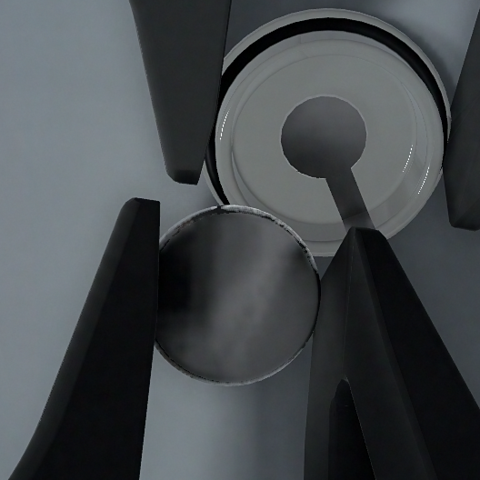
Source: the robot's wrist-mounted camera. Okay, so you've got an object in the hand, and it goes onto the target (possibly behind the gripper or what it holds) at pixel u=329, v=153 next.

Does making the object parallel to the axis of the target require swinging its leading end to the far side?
no

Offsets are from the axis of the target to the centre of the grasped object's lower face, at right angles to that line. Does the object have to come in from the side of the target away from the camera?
Yes

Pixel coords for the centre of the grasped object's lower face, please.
(228, 292)

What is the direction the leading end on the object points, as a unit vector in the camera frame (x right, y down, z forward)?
[-0.08, -0.09, 0.99]

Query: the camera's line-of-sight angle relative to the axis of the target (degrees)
18 deg

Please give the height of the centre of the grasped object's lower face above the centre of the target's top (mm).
3.9 mm

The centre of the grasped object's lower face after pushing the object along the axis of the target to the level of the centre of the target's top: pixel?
(227, 278)

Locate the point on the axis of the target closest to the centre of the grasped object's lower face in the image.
(333, 163)
